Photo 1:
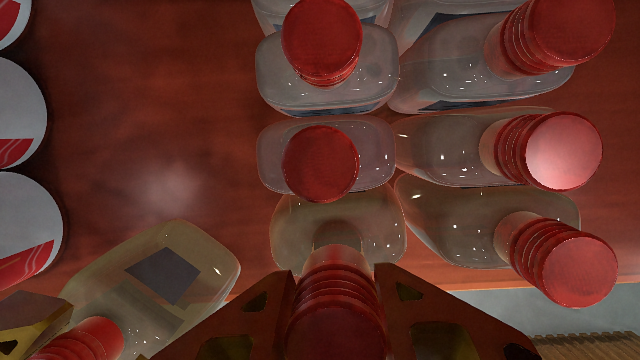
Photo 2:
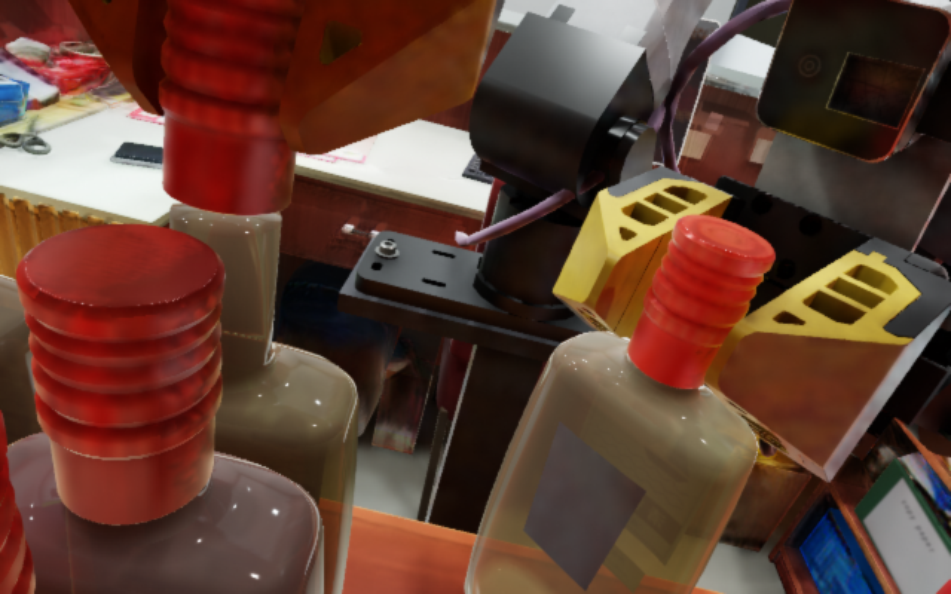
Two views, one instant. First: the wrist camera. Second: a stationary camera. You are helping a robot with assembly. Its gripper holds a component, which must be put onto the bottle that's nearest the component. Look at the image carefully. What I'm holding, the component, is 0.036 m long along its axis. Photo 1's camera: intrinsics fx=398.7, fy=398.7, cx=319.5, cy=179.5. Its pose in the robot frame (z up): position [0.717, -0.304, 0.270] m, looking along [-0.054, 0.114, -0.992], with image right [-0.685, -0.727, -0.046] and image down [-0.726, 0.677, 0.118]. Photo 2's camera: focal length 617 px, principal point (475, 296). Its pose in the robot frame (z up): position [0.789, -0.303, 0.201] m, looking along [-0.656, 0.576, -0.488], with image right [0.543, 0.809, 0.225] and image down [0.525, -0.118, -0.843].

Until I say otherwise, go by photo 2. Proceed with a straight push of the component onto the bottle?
Not yet. Swing the component's rear end 2° left and 4° to the near side, pivoting on its leading end. Then slide it straight on.

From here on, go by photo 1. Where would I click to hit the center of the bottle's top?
(337, 272)

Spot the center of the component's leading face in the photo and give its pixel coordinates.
(336, 275)

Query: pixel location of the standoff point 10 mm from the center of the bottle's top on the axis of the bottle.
(337, 284)

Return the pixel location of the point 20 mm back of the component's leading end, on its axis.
(335, 310)

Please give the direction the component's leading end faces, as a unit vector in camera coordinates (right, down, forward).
[0.05, -0.20, 0.98]

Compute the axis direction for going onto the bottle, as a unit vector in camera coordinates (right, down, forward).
[0.05, -0.12, 0.99]

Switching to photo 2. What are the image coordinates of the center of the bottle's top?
(227, 213)

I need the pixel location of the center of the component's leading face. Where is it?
(228, 195)

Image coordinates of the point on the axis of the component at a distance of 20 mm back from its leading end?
(238, 77)

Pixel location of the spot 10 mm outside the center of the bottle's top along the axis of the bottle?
(229, 159)

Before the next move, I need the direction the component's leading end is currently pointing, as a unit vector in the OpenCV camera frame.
[-0.24, 0.88, 0.41]

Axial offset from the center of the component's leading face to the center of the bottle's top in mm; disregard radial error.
3.6 mm

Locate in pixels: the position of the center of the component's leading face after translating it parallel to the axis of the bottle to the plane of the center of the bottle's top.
(228, 214)

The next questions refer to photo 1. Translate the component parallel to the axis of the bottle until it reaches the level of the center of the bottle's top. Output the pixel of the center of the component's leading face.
(336, 271)
